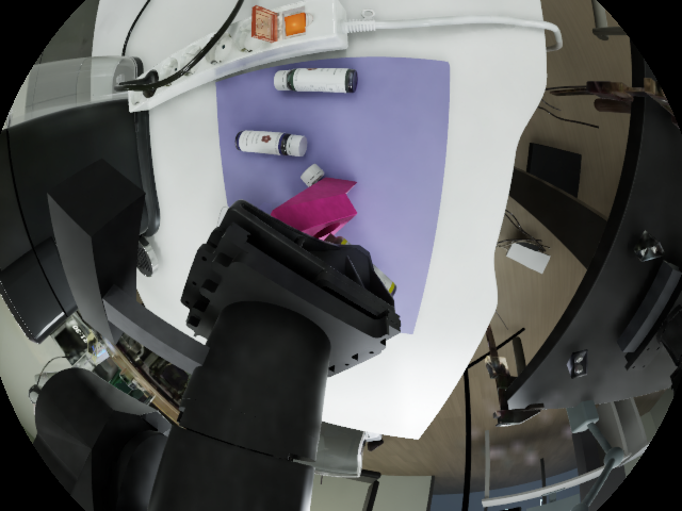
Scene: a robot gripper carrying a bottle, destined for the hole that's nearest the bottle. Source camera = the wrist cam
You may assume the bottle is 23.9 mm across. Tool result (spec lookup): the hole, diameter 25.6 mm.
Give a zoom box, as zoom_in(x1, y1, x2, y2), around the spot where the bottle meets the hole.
zoom_in(260, 160, 370, 270)
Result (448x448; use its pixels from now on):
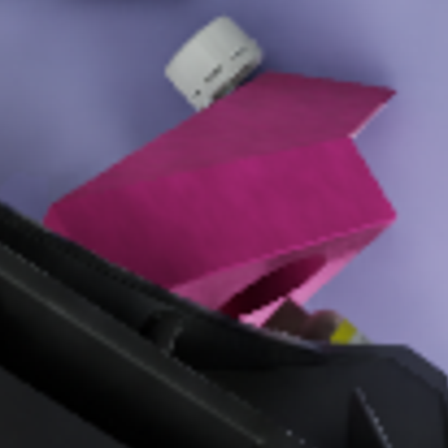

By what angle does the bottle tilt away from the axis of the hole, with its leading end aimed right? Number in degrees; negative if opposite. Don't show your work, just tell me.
-20

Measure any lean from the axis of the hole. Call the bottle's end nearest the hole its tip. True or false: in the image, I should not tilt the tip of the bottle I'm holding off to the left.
True

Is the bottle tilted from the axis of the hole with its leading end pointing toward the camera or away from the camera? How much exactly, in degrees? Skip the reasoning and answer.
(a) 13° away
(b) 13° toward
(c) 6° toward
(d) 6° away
b

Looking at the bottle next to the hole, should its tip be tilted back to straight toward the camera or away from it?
Its tip should be tilted back away from the camera.
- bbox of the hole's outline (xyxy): [214, 255, 327, 321]
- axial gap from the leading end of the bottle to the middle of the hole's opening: 6.9 mm

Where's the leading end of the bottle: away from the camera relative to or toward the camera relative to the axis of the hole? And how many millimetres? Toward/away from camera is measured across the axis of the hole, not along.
Can't tell exactly from this view: somewhere between 12.0 mm toward and 4.0 mm away. I'd look again from closer, or from another side.
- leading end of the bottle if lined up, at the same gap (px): (287, 318)
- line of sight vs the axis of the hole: 77°
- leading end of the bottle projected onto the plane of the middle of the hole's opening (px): (244, 295)
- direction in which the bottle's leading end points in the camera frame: [-0.75, -0.66, -0.11]
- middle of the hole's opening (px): (271, 288)
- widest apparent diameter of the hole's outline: 128 px
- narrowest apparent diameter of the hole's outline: 29 px
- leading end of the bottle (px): (261, 326)

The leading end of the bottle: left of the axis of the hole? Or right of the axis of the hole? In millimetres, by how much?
left, 5.3 mm

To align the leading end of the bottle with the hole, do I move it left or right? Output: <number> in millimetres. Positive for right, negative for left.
5.3
